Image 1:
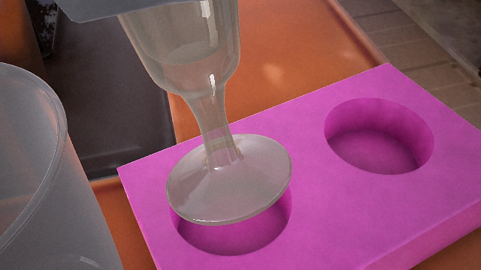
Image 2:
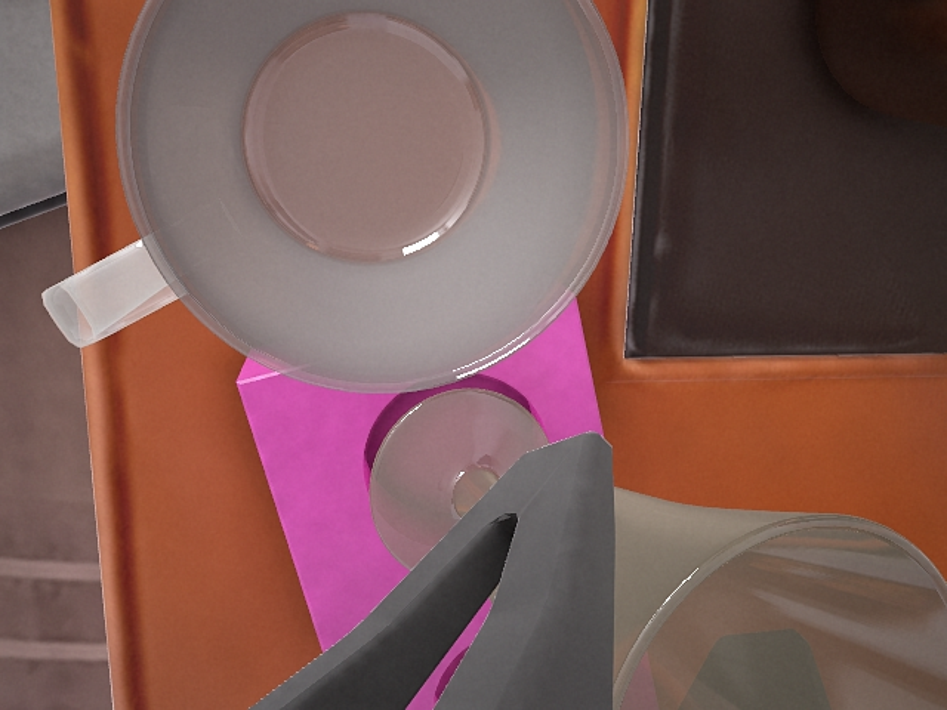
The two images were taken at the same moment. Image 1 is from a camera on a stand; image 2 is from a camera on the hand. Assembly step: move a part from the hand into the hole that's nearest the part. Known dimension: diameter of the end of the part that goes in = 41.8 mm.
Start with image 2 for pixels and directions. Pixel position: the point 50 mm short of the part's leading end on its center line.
(571, 555)
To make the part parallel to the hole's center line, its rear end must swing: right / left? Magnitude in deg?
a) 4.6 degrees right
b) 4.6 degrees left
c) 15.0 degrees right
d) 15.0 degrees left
d
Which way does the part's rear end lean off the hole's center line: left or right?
right
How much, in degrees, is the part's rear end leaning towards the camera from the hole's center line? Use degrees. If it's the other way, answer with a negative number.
4.3
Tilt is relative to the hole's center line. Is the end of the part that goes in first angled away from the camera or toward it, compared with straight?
away
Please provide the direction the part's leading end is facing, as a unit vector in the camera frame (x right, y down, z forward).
[-0.36, -0.09, 0.93]
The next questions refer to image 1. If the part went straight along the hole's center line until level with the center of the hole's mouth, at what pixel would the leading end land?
(230, 200)
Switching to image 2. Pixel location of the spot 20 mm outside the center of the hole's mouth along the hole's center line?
(469, 498)
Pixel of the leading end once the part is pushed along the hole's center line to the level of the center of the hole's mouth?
(456, 462)
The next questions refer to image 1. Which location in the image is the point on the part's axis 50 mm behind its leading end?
(183, 34)
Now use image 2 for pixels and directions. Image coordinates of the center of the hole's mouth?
(457, 462)
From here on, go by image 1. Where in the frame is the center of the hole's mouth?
(230, 199)
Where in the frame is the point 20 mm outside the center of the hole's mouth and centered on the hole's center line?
(228, 162)
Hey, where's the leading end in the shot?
(228, 177)
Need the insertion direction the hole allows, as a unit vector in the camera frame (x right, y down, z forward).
[0.02, 0.69, 0.72]
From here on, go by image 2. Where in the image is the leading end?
(463, 484)
